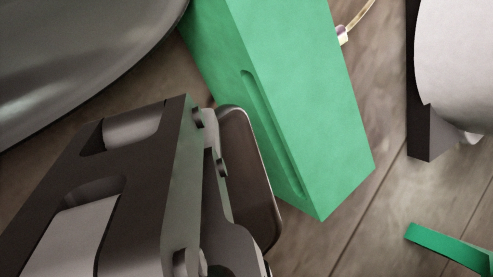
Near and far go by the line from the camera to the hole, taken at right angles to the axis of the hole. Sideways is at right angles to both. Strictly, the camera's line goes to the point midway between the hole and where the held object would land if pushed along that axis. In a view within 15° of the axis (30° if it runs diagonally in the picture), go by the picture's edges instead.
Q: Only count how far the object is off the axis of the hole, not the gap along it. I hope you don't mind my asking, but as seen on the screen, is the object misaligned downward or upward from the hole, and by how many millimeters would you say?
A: Downward, 5.1 mm
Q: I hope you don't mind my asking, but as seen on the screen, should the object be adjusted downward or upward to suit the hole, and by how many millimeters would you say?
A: Upward, 5.1 mm
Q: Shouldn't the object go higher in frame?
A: Yes
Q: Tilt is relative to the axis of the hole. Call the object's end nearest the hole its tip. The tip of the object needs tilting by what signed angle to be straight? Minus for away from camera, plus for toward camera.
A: +13°
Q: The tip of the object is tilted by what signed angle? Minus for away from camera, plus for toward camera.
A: -13°
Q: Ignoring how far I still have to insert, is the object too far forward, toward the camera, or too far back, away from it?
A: It's too far back.
